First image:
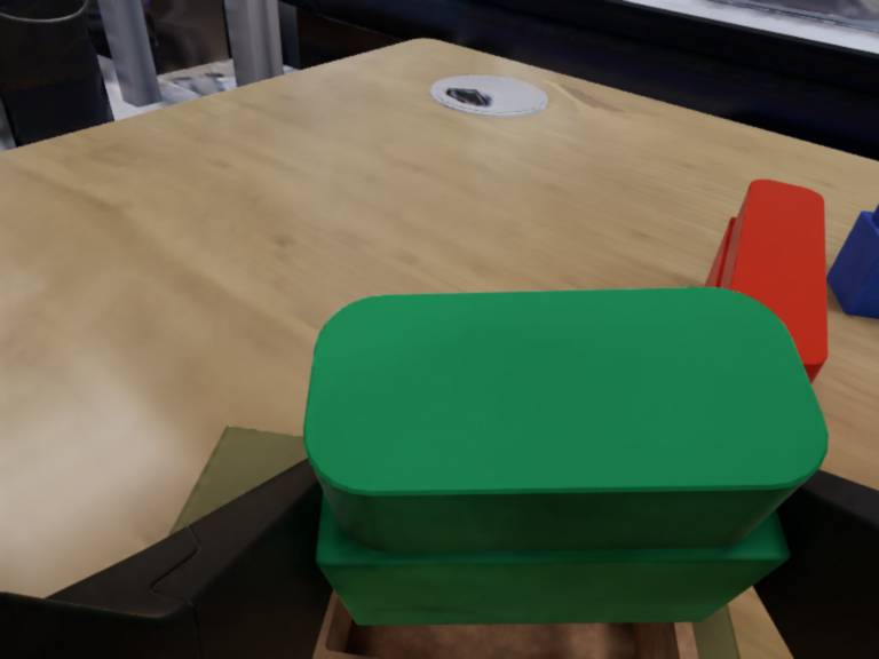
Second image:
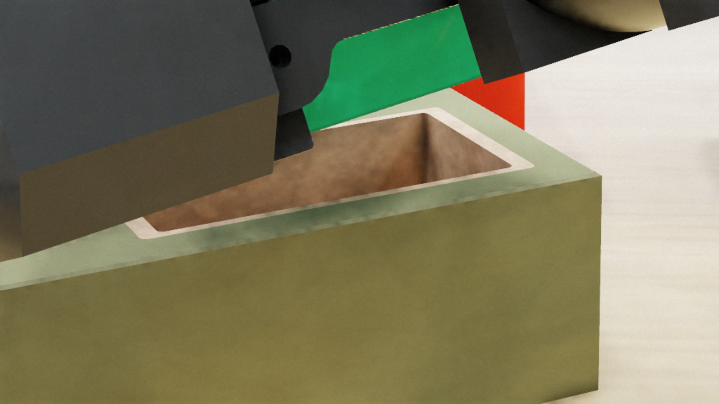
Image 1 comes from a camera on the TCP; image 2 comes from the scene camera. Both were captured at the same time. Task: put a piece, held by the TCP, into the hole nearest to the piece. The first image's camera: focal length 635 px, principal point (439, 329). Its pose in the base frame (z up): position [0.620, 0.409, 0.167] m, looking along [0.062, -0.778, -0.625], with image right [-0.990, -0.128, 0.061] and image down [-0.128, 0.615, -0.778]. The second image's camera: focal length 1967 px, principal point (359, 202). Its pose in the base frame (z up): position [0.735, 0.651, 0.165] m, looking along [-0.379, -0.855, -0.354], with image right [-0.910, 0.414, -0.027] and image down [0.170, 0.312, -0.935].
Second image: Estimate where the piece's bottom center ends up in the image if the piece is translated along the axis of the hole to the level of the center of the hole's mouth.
(303, 164)
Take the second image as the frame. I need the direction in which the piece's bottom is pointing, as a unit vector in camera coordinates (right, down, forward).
[-0.03, 0.80, 0.59]
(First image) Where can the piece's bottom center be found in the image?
(522, 536)
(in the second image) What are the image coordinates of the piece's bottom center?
(299, 80)
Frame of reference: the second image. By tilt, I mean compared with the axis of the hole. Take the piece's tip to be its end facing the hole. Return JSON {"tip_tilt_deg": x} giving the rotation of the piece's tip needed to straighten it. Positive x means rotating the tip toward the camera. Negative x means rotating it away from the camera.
{"tip_tilt_deg": 16}
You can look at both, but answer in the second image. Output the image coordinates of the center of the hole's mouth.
(302, 167)
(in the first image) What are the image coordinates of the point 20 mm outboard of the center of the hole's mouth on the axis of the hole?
(520, 532)
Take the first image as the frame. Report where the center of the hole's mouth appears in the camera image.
(507, 587)
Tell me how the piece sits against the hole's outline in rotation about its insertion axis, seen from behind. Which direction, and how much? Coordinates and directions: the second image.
Counterclockwise, 8 degrees
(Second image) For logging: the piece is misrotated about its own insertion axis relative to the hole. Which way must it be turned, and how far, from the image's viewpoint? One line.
clockwise 8 degrees
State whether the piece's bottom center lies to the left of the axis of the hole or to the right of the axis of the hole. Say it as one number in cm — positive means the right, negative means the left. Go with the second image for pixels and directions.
0.02
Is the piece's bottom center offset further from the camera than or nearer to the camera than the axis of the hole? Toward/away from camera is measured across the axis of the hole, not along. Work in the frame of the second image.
further
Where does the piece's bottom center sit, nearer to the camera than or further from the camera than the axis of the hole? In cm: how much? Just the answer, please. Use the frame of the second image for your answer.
further, 0.19 cm
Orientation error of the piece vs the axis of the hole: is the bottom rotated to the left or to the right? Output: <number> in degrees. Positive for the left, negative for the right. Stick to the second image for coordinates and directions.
3
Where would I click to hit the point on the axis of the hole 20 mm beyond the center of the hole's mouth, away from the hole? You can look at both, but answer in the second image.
(298, 62)
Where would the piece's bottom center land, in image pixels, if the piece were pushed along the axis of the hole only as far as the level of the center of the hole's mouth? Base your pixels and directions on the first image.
(511, 580)
